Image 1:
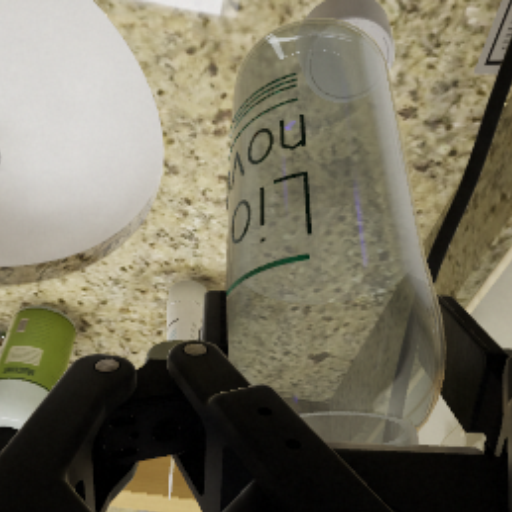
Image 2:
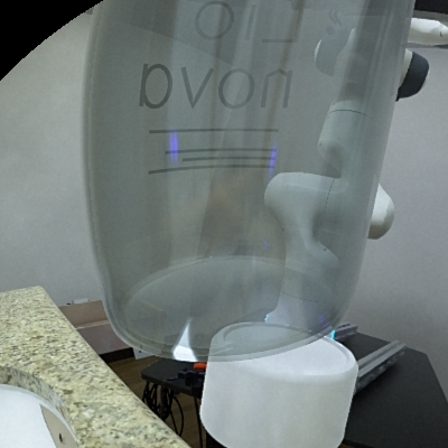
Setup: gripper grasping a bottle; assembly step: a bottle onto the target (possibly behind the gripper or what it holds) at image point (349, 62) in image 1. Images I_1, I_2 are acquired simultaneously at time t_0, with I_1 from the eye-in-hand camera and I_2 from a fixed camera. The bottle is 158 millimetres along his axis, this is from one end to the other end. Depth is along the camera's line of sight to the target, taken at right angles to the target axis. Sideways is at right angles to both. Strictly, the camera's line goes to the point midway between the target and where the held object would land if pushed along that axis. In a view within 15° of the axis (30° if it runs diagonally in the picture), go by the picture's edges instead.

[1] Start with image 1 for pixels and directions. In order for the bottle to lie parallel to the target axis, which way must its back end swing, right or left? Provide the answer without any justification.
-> Right
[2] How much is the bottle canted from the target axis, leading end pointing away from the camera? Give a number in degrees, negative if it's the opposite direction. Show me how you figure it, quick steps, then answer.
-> If it were straight, the bottle would be seen about 26° from end-on
It's seen about 41° from end-on
Its back end leans 41 - 26 = 15° away from the camera, so its leading end points towards the camera
=> -15
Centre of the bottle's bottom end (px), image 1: [308, 81]
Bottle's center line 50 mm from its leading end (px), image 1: [316, 185]
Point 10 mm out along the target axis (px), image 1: [352, 74]
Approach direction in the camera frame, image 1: [0.06, -0.71, 0.70]
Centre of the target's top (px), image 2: [287, 343]
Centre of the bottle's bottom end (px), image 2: [229, 296]
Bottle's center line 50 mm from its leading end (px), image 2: [242, 70]
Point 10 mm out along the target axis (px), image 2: [296, 300]
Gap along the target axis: 7.4 mm
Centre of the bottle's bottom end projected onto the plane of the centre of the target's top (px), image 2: [225, 327]
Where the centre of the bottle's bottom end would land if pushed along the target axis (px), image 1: [307, 72]
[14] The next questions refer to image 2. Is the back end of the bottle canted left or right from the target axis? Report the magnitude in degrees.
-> Left, 8°
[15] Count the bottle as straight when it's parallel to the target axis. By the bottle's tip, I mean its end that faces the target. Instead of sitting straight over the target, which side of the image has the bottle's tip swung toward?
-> Right
